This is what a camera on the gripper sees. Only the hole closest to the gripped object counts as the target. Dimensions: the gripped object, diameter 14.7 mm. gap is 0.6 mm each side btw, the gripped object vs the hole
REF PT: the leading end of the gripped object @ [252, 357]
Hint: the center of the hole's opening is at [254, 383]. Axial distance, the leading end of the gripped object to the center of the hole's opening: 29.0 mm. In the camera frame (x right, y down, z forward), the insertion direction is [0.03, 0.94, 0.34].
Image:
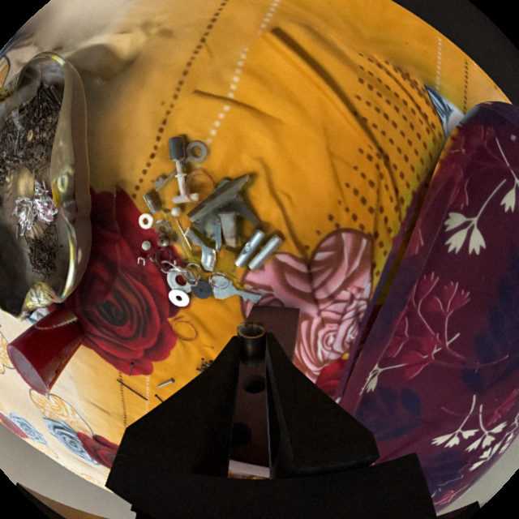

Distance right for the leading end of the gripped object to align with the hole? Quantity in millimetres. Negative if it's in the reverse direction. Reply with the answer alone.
0.0
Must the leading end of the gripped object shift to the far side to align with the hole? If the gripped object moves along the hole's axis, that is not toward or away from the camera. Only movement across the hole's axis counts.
Yes
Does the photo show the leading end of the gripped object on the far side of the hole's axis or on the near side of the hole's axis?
Near side
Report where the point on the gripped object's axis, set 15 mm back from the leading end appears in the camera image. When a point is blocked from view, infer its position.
[252, 336]
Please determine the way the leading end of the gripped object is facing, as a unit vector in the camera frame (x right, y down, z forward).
[0.00, 0.93, 0.37]
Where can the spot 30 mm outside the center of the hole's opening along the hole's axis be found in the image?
[252, 349]
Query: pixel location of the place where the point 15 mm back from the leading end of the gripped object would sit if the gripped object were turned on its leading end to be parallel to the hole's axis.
[251, 335]
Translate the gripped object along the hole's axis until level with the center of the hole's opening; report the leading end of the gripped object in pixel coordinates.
[254, 389]
